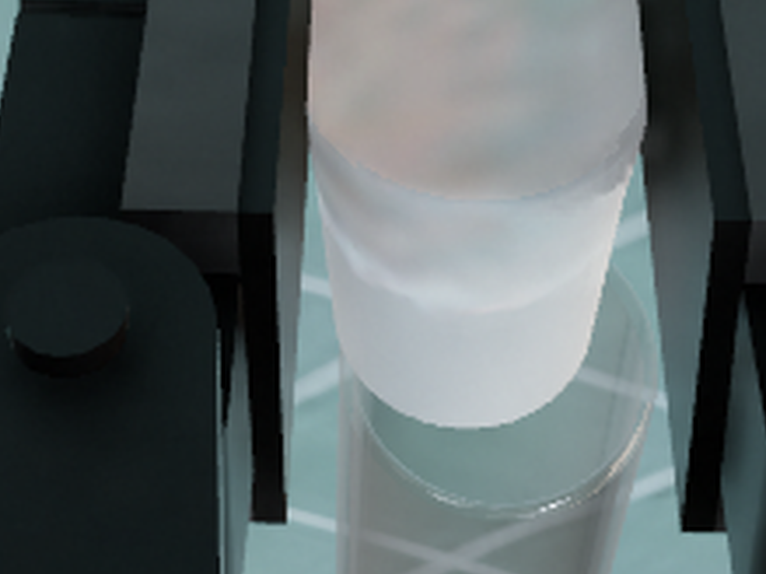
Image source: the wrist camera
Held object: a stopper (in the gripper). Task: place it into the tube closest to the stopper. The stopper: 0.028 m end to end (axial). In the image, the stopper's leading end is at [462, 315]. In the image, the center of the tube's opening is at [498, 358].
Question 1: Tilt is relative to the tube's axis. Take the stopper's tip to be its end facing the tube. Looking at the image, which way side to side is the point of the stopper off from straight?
Right
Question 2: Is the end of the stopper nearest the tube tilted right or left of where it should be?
right
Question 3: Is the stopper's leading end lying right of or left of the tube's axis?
left
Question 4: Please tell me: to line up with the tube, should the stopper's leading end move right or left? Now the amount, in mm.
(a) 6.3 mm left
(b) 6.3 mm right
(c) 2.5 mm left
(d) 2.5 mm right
d
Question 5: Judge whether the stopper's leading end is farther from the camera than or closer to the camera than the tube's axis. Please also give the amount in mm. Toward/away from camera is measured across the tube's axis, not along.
farther, 1.5 mm
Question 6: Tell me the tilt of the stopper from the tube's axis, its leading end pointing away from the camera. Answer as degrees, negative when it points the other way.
-7
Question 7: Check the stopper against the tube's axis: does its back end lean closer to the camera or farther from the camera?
farther
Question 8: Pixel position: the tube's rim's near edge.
[482, 502]
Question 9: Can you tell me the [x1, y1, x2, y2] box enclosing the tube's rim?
[351, 222, 644, 503]
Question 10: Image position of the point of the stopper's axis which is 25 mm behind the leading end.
[474, 77]
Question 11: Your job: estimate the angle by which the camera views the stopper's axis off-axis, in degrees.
31 deg
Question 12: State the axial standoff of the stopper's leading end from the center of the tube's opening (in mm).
2.2 mm
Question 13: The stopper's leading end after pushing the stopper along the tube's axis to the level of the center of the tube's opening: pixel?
[461, 329]
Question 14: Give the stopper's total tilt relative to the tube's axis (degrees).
8 deg
